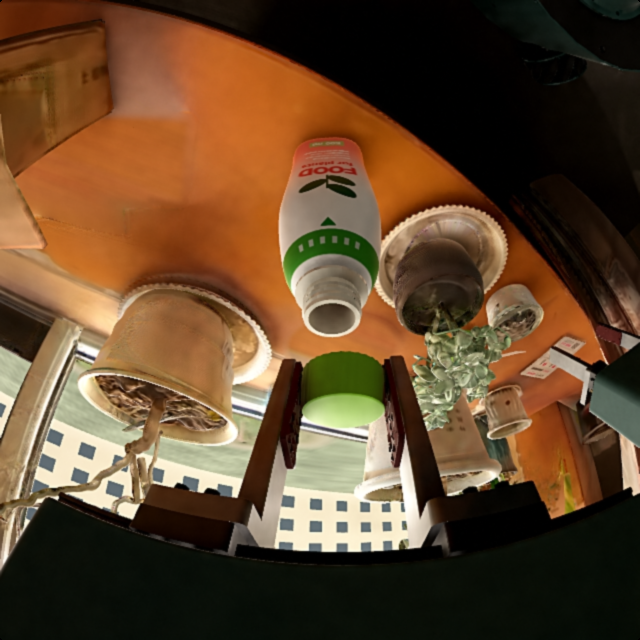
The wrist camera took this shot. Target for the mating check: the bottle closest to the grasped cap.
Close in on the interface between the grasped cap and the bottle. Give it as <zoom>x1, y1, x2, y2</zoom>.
<zoom>250, 250, 440, 440</zoom>
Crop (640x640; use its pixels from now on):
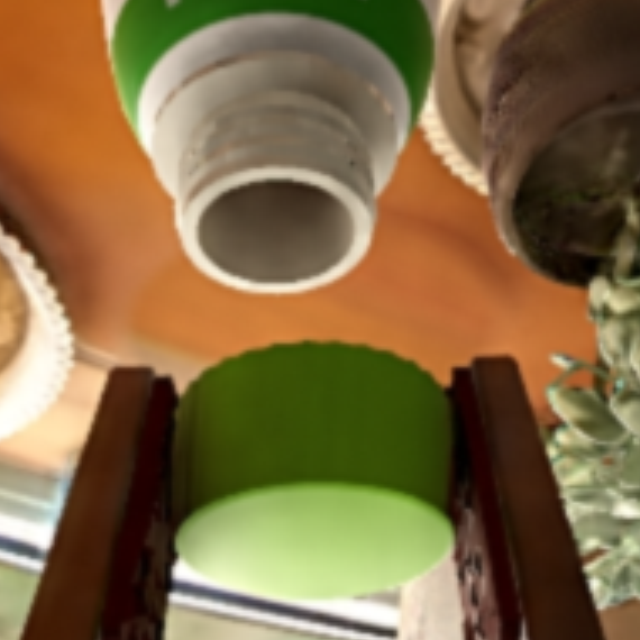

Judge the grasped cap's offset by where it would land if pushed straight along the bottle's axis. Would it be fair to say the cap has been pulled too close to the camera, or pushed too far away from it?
pushed

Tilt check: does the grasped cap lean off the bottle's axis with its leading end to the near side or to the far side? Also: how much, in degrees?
1° to the far side
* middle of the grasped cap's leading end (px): (312, 421)
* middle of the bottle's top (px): (276, 234)
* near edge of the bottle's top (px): (273, 166)
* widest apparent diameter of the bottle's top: 190 px
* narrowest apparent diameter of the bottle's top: 126 px
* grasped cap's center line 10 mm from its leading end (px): (314, 498)
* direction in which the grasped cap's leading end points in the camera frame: [0.02, -0.74, 0.67]
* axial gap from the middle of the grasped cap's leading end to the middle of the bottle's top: 27.1 mm
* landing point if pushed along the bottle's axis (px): (306, 241)
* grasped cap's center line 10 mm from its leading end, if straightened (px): (314, 499)
